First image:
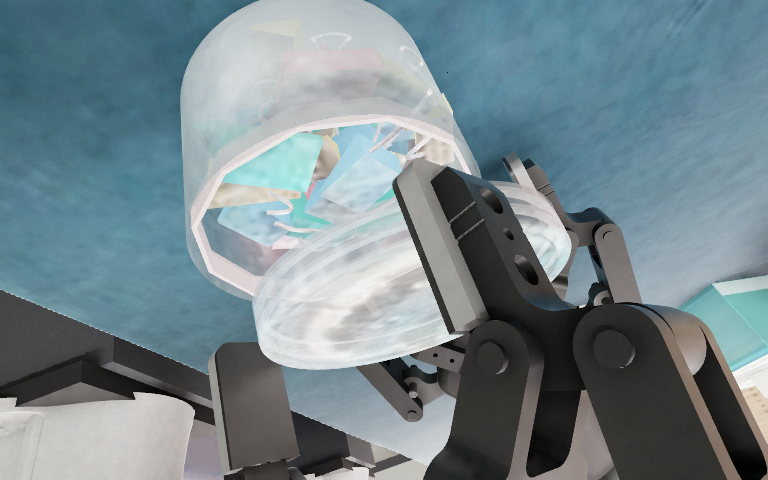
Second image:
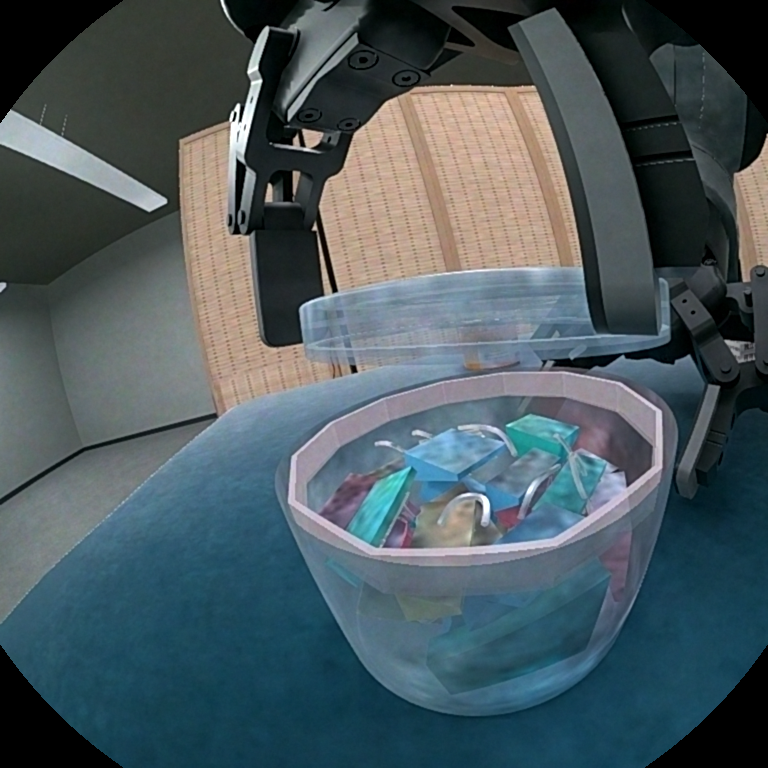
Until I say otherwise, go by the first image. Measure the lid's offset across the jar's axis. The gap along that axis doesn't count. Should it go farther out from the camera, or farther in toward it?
Farther in toward the camera, 11 mm.

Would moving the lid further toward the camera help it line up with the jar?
Yes

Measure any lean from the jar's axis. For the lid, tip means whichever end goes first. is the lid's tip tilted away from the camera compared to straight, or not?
no

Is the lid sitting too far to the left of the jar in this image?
No

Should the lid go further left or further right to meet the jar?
left
